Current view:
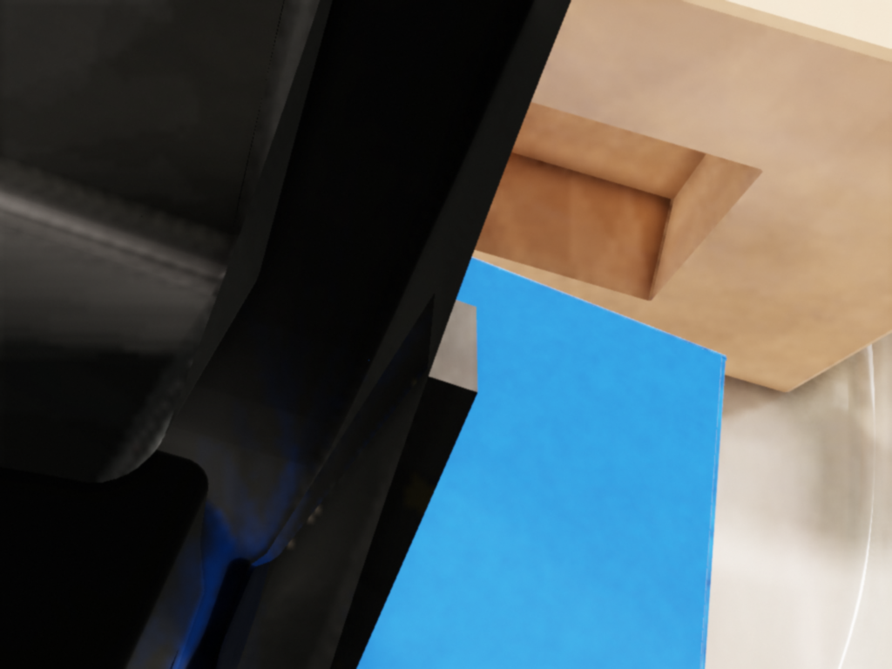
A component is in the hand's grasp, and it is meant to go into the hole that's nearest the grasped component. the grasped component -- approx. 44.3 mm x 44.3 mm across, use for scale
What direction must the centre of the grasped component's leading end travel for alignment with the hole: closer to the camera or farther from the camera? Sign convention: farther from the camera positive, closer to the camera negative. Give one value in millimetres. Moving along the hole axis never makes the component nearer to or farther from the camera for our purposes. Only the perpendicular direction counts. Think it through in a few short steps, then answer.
Leading end at [486, 366], hole at [536, 199]
Gap along the axis ≈ 23.3 mm
Pushed straight in, it lands at [529, 212]
Its miss has a component of 14.8 px farther from the camera
Scale that way ≈ 3.29 px/mm
Offset = 14.8 / 3.29 = 4.5 mm
Final answer: -4.5

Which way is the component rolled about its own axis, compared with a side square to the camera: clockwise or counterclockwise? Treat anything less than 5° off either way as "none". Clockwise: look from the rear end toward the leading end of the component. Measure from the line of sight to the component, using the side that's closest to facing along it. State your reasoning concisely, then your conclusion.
Across its leading end, its midline runs from [328, 308] to [634, 420]
Square to the camera, that would run from [323, 332] to [652, 401]
So it's rolled about 17° clockwise
Final answer: clockwise

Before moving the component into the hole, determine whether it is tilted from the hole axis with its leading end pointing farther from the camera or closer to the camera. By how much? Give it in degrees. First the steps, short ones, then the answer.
If it were straight, the component would be seen about 73° from end-on
It's seen about 61° from end-on
Its rear end leans 73 - 61 = 12° closer to the camera, so its leading end points farther from the camera
Final answer: 12° farther

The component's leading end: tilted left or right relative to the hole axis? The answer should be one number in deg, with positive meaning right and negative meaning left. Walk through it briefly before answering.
Leading end at [486, 366]
30 mm back along its center line: [441, 587]
If it were straight, that would be at [424, 592]
The difference has a component of 14.2 px right
At about 8.38 px/mm, that's 14.2 / 8.38 = 1.7 mm
Its rear end leans asin(1.7 / 30) = 3° that way, so its leading end points left
Final answer: -3

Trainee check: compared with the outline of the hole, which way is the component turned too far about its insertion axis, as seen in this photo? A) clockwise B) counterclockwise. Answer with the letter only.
A

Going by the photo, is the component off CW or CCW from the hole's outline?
It's off 12° CW.

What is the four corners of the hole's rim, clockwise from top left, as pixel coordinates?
[379, 57], [764, 170], [650, 301], [372, 220]

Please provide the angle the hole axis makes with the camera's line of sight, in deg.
63

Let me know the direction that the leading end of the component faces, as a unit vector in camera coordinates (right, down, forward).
[0.20, -0.84, 0.50]

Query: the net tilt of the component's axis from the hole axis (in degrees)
12
